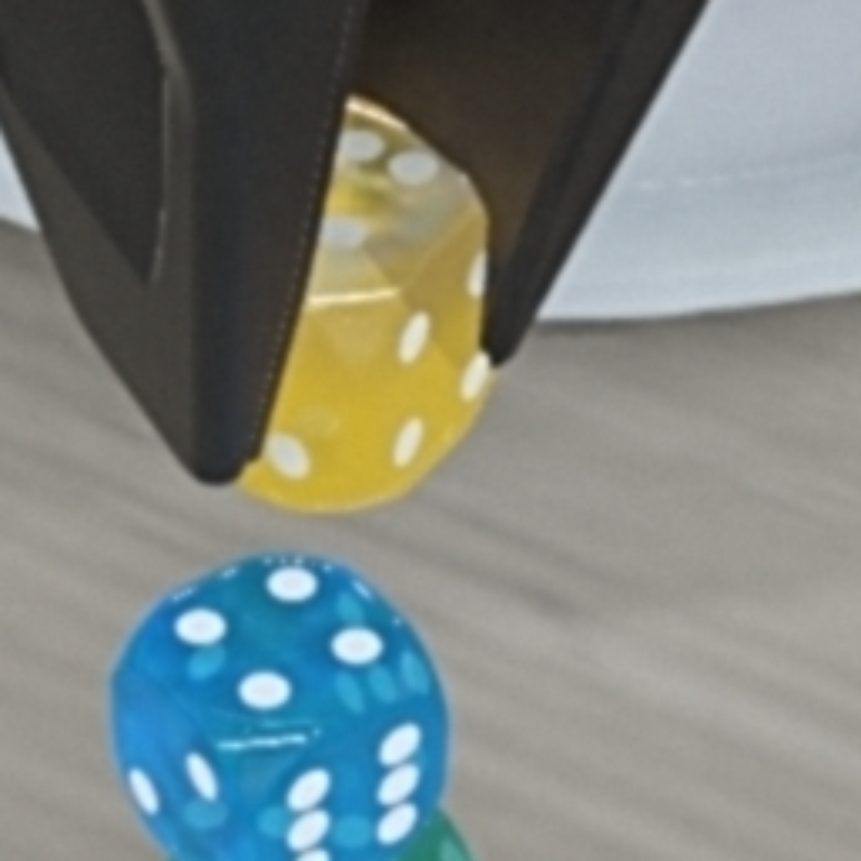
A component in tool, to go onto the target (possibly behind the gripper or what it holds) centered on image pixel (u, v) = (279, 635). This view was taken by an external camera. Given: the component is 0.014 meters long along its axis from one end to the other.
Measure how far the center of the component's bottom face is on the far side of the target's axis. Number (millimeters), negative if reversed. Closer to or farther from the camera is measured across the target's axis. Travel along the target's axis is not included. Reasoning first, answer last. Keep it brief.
Leading end at (316, 422), target at (279, 635)
Gap along the axis ≈ 15.6 mm
Pushed straight on, it lands at (312, 660)
Its miss has a component of 24.3 px towards the camera
Scale that way ≈ 12.92 px/mm
Offset = 24.3 / 12.92 = 1.9 mm
Final answer: -1.9
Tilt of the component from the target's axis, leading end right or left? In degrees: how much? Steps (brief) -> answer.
Leading end at (316, 422)
10 mm back along its center line: (321, 250)
If it were straight, that would be at (319, 249)
The difference has a component of 1.9 px right
At about 21.59 px/mm, that's 1.9 / 21.59 = 0.1 mm
Its upper end leans asin(0.1 / 10) = 1° that way, so its leading end points left
Final answer: 1 degree left
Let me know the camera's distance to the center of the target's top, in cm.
17.0 cm
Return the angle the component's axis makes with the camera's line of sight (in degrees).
51
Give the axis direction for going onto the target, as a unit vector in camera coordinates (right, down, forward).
[-0.02, 0.63, 0.77]
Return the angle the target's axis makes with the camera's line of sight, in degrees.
48
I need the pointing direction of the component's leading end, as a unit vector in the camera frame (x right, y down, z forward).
[-0.03, 0.63, 0.78]
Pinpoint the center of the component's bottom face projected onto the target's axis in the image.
(280, 398)
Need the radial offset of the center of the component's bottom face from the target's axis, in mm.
2.6
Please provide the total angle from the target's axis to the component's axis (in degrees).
1
